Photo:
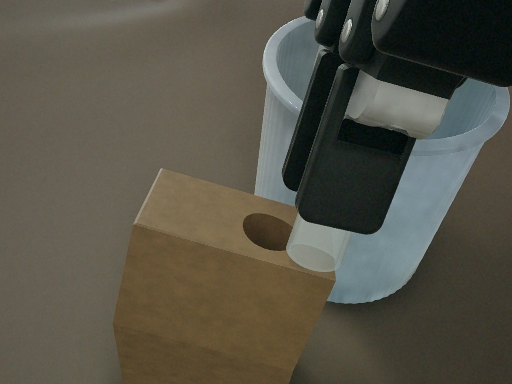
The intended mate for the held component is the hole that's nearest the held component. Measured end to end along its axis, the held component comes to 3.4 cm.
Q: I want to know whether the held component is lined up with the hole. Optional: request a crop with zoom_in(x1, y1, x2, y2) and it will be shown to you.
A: zoom_in(160, 114, 430, 384)
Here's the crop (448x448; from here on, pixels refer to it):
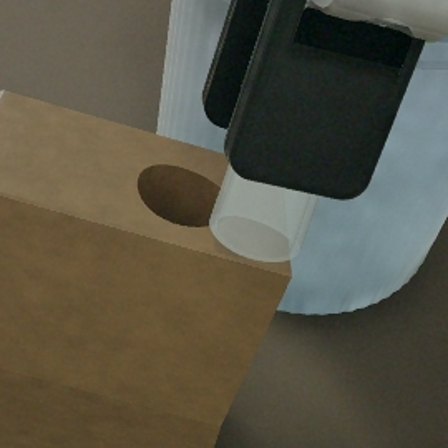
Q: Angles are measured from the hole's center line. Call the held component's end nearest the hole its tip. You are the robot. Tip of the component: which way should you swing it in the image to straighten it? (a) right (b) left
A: b
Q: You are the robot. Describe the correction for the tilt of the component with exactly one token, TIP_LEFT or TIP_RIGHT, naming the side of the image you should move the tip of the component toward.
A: TIP_LEFT
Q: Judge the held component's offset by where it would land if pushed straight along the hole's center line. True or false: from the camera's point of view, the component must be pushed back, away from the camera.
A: True
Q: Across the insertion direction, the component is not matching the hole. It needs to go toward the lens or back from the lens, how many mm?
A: Back from the lens, 7.7 mm.
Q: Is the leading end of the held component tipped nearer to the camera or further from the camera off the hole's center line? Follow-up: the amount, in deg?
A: 9° nearer
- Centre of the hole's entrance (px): (183, 195)
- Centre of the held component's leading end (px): (253, 237)
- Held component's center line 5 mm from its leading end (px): (262, 211)
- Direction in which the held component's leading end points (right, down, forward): [-0.26, 0.90, 0.35]
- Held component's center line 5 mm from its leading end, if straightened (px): (263, 214)
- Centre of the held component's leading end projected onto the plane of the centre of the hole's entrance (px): (248, 249)
